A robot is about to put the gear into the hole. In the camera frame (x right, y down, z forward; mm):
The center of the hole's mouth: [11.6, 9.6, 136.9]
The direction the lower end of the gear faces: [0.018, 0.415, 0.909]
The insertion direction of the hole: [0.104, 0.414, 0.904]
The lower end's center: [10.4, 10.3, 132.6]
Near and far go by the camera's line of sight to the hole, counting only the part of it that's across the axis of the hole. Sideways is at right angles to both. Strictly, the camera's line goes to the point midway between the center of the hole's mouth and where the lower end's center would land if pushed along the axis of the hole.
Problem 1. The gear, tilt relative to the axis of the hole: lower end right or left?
Left

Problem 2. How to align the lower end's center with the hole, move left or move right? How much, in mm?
1 mm right

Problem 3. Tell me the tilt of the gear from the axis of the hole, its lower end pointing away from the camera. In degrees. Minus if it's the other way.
0

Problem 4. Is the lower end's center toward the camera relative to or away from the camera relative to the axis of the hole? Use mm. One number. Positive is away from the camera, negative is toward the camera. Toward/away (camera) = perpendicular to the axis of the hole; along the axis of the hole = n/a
-2
